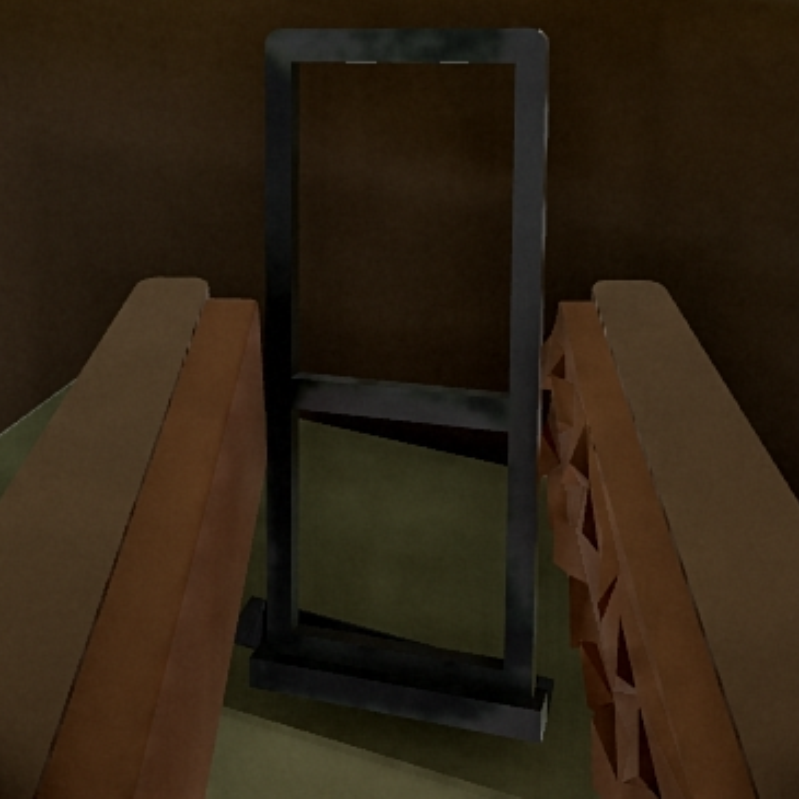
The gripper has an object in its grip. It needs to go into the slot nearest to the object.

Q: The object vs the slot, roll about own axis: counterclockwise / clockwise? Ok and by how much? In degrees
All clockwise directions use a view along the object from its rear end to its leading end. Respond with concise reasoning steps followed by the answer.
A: Across its leading end, its midline runs from (256, 677) to (543, 731)
Matched to the slot, that would run from (255, 678) to (544, 729)
So it's rolled about 1° clockwise
Final answer: 1° clockwise

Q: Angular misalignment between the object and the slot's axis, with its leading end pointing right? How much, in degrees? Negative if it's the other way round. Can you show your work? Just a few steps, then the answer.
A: Leading end at (394, 703)
30 mm back along its center line: (398, 235)
If it were straight, that would be at (442, 258)
The difference has a component of 47.4 px left
At about 17.08 px/mm, that's 47.4 / 17.08 = 2.8 mm
Its rear end leans asin(2.8 / 30) = 5° that way, so its leading end points right
Final answer: 5

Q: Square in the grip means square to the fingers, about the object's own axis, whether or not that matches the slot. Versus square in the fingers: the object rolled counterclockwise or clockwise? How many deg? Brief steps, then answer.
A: Across its leading end, its midline runs from (256, 677) to (543, 731)
Square in the fingers, that would run from (245, 700) to (544, 705)
So it's rolled about 16° clockwise
Final answer: 16° clockwise

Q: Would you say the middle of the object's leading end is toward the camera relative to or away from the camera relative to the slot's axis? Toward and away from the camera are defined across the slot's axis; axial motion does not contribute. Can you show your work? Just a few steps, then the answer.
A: Leading end at (394, 703), slot at (387, 659)
Gap along the axis ≈ 4.7 mm
Pushed straight in, it lands at (387, 763)
Its miss has a component of 102.1 px toward the camera
Scale that way ≈ 10.77 px/mm
Offset = 102.1 / 10.77 = 9.5 mm
Final answer: toward

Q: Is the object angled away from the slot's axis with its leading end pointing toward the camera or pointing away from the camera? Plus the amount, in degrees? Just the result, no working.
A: 9° toward

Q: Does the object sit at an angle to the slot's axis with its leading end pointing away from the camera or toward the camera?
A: toward

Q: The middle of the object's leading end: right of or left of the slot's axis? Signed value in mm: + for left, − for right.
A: -0.8

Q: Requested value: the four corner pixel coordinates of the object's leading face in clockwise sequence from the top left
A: (264, 667), (546, 720), (540, 743), (249, 686)

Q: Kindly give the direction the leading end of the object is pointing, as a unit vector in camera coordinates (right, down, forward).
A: [-0.01, 1.00, 0.09]
